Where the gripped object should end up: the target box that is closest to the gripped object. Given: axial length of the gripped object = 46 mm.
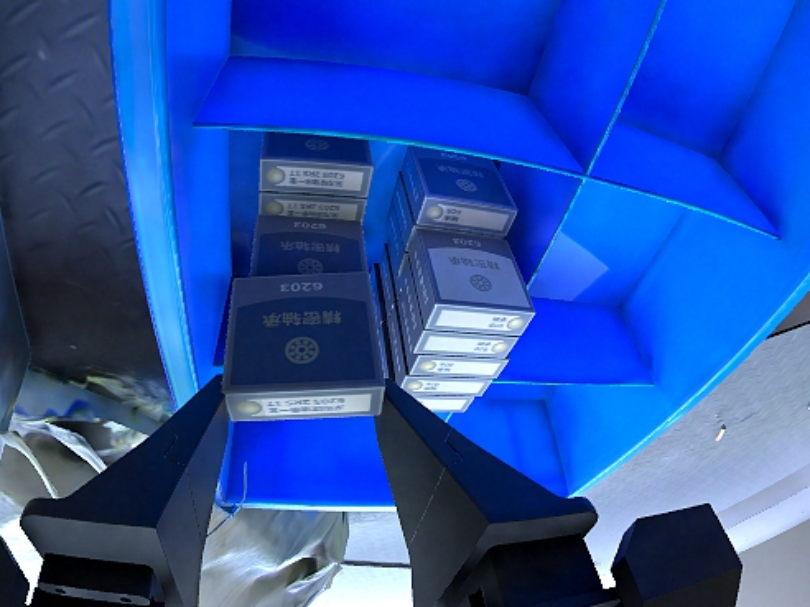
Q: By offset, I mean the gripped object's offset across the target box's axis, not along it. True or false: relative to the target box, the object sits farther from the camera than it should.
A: False
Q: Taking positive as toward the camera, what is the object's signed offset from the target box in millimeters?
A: +2 mm
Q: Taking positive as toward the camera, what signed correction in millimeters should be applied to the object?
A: -2 mm
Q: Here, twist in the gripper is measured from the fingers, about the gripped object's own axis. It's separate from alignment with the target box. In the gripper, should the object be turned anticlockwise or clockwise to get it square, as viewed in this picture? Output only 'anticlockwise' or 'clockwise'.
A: clockwise
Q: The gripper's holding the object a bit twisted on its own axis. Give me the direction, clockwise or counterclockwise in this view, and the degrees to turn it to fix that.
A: Clockwise, 7°
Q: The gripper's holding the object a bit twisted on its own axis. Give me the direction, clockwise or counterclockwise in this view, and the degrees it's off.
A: Counterclockwise, 7°
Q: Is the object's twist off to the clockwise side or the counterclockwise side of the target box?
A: counterclockwise
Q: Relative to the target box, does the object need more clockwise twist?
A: Yes.
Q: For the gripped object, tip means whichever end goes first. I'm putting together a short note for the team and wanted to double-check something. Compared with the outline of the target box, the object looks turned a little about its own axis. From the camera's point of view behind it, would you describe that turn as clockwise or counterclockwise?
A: Counterclockwise
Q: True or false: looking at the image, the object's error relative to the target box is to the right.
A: False
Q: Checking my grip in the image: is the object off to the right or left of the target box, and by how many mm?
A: Left, 4 mm
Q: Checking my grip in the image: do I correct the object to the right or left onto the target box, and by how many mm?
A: Right, 4 mm
